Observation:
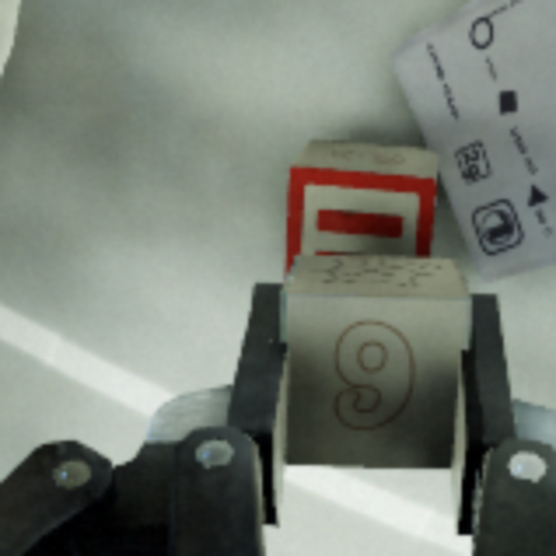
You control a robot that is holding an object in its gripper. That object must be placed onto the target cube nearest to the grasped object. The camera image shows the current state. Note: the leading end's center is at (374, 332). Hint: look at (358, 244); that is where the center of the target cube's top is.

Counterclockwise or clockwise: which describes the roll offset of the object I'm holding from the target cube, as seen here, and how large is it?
Counterclockwise, 2°.

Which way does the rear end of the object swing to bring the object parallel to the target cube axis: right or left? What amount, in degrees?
left, 2°

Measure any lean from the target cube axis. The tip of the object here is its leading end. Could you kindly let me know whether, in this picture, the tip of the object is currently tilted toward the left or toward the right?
The tip is tilted toward the left.

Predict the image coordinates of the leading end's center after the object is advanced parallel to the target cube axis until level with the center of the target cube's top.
(379, 306)

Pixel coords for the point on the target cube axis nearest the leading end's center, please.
(351, 266)

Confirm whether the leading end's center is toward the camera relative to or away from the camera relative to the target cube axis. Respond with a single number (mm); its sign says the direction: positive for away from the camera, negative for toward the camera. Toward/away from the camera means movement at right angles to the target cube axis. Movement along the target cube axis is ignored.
11.7

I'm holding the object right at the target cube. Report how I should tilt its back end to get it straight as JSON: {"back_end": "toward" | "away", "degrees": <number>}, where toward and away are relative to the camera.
{"back_end": "away", "degrees": 6}

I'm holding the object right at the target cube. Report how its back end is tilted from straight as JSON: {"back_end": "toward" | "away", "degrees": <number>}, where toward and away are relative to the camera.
{"back_end": "toward", "degrees": 6}

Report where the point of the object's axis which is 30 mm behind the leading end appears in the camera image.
(374, 384)

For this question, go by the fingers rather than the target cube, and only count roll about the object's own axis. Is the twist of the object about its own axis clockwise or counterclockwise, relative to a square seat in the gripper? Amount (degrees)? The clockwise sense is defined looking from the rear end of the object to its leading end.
counterclockwise, 1°
